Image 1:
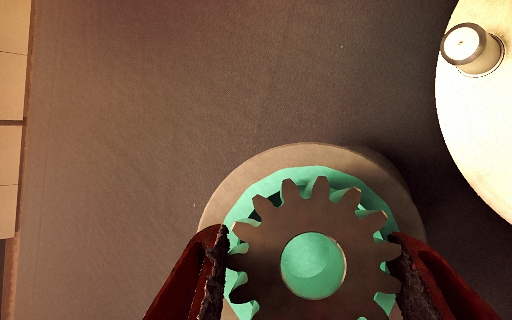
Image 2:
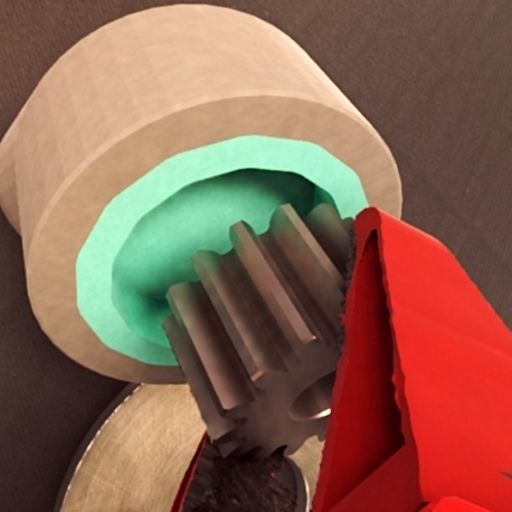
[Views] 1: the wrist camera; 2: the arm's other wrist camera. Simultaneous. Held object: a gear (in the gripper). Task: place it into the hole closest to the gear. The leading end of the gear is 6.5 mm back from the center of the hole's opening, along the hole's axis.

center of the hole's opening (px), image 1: [309, 259]
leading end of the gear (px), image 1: [304, 251]
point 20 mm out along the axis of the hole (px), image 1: [316, 277]
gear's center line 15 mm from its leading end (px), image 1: [308, 258]
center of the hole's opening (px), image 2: [234, 271]
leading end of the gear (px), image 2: [267, 288]
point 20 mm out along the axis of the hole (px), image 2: [269, 347]
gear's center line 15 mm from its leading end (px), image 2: [302, 347]
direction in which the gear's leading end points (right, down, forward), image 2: [-0.44, -0.72, 0.54]
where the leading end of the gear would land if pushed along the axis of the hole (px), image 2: [255, 265]
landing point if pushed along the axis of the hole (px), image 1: [302, 247]
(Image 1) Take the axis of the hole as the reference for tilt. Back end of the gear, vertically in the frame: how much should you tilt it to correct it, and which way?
6°, down
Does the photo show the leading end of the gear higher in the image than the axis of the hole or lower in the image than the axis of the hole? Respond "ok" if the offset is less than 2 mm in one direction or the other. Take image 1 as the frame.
higher
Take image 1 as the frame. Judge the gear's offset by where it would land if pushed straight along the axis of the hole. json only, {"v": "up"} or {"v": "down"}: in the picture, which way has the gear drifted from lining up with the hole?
{"v": "up"}
